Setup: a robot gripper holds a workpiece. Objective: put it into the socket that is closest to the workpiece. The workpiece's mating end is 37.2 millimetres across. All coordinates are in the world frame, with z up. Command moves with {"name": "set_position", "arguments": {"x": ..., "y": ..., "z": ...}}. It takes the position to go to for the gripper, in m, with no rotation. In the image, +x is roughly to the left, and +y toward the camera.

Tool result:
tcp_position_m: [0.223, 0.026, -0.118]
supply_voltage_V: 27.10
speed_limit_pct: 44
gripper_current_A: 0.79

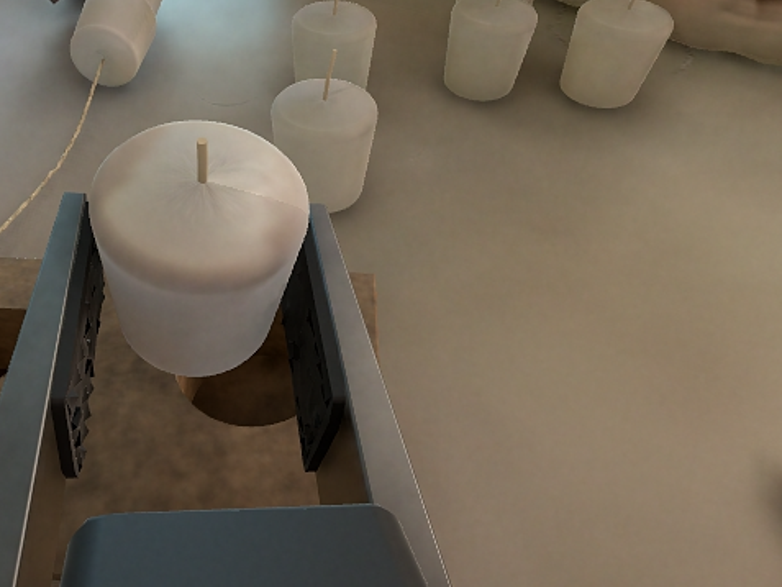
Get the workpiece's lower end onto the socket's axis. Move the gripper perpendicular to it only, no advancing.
{"name": "set_position", "arguments": {"x": 0.211, "y": 0.028, "z": -0.118}}
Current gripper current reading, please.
0.79 A
